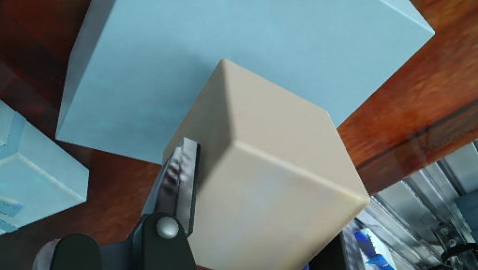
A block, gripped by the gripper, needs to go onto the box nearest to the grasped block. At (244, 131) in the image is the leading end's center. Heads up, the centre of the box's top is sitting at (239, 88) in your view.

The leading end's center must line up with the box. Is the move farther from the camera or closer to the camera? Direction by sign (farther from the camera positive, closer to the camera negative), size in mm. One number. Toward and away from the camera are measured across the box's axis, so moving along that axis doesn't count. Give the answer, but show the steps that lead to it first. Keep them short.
Leading end at (244, 131), box at (239, 88)
Gap along the axis ≈ 30.5 mm
Pushed straight on, it lands at (234, 87)
Its miss has a component of 1.8 px closer to the camera
Scale that way ≈ 1.44 px/mm
Offset = 1.8 / 1.44 = 1.2 mm
=> 1.2

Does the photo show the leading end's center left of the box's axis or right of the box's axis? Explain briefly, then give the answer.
Leading end at (244, 131), box at (239, 88)
Gap along the axis ≈ 30.5 mm
Pushed straight on, it lands at (234, 87)
Its miss has a component of 5.3 px left
Scale that way ≈ 1.95 px/mm
Offset = 5.3 / 1.95 = 2.7 mm
=> Left

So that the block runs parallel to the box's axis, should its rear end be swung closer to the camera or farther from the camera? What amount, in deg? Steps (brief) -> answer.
If it were straight, the block would be seen about 49° from end-on
It's seen about 36° from end-on
Its rear end leans 49 - 36 = 13° closer to the camera, so its leading end points farther from the camera
=> 13° farther
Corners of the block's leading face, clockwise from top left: (221, 55), (328, 110), (261, 191), (162, 151)
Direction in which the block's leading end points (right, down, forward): [-0.09, -0.58, 0.81]
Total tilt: 13°
